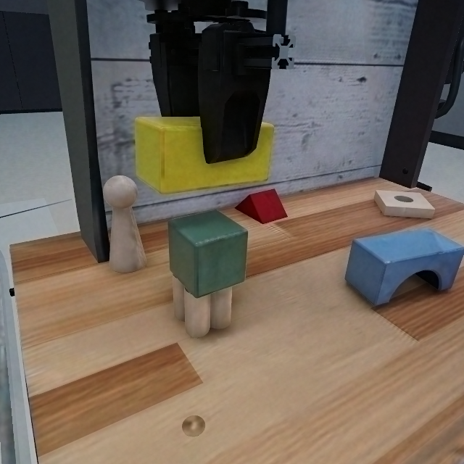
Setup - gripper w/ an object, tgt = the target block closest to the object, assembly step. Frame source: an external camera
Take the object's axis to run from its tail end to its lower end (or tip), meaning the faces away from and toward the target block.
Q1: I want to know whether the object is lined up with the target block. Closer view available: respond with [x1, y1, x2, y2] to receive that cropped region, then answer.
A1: [130, 150, 310, 330]
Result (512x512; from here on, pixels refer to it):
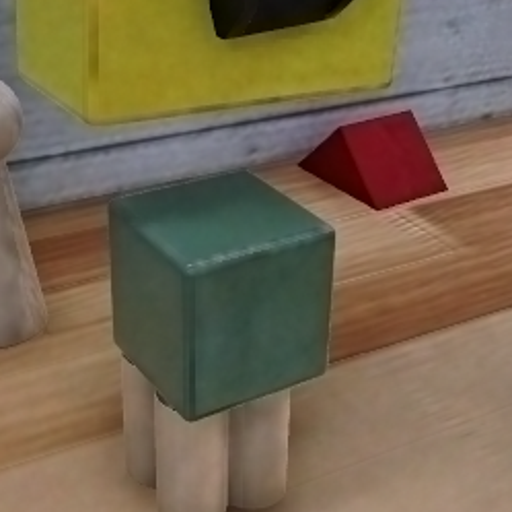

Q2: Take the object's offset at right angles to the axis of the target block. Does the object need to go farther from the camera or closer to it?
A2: Closer to the camera, by 19.9 mm.

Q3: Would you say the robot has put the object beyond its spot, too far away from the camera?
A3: Yes

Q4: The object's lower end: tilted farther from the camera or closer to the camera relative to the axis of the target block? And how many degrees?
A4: closer, 2°

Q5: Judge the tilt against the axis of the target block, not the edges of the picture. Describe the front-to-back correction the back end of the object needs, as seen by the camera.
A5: Leaning toward the camera

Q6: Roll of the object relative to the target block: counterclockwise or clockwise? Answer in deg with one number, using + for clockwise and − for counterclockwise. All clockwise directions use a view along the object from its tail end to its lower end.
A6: -1

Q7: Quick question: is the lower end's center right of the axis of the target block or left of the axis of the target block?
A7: left

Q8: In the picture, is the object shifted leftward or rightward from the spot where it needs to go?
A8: It's shifted leftward.

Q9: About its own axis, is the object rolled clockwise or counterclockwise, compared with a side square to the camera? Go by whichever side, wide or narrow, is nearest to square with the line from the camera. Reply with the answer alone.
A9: counterclockwise

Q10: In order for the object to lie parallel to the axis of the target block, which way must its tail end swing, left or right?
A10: left

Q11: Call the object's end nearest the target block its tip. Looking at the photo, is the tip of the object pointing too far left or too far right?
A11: It's pointing too far left.
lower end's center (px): [211, 85]
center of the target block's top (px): [219, 211]
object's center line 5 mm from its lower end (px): [213, 57]
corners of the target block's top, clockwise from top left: [102, 196], [247, 164], [341, 227], [184, 268]
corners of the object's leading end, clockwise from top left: [15, 80], [303, 51], [395, 90], [88, 131]
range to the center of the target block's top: 17.2 cm
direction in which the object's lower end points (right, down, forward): [-0.08, 0.91, 0.41]
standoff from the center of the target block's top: 14.9 mm
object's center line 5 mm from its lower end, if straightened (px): [211, 57]
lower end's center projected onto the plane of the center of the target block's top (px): [211, 164]
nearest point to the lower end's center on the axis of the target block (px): [220, 126]
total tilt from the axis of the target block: 3°
